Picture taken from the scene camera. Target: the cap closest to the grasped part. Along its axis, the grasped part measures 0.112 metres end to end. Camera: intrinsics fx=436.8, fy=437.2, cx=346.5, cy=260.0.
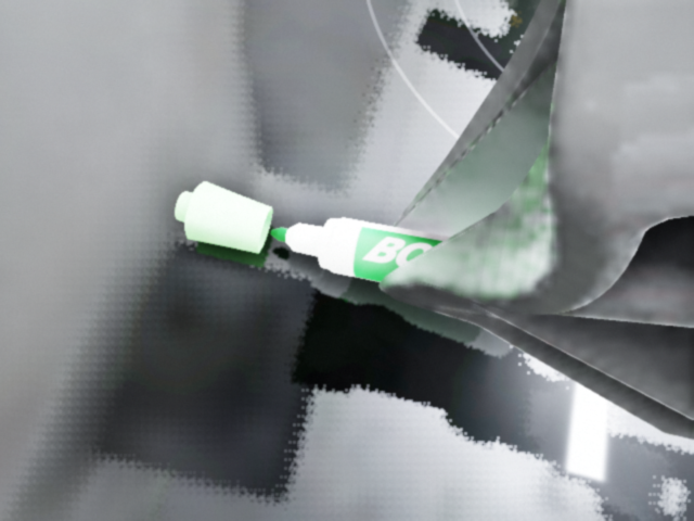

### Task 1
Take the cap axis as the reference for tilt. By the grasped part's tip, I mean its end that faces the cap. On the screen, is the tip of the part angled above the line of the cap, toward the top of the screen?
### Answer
No

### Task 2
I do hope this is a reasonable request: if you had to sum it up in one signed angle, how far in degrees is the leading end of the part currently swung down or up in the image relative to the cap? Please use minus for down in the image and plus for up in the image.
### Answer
-5°

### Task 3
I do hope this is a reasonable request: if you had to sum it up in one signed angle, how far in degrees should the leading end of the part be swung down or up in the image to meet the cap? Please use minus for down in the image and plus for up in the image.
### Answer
+5°

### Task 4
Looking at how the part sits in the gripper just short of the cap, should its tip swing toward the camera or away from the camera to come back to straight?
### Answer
Its tip should swing 17° toward the camera.

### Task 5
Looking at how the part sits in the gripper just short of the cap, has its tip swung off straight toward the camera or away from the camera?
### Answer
Its tip has swung 17° away from the camera.

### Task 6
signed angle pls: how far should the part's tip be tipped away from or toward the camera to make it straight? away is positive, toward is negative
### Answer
-17°
